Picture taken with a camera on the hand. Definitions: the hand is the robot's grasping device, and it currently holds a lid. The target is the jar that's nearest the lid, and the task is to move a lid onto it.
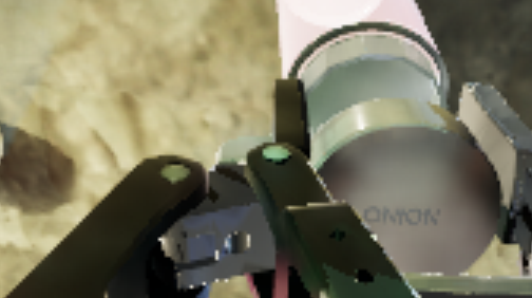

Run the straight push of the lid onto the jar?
Not yet. Swing the lid's rear end 3° left and 9° away from the camera, pivoting on its leading end. Shift the lid 5.2 mm towards the camera. Then guide it straight on.
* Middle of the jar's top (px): (371, 117)
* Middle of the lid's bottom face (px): (389, 182)
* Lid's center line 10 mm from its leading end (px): (398, 207)
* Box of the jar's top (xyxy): [297, 53, 446, 174]
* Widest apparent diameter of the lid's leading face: 191 px
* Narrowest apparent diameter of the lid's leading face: 162 px
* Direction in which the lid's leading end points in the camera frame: [0.01, -0.35, 0.94]
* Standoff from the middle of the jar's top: 18.6 mm
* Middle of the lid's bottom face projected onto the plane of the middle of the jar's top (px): (376, 133)
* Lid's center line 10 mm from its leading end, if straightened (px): (397, 213)
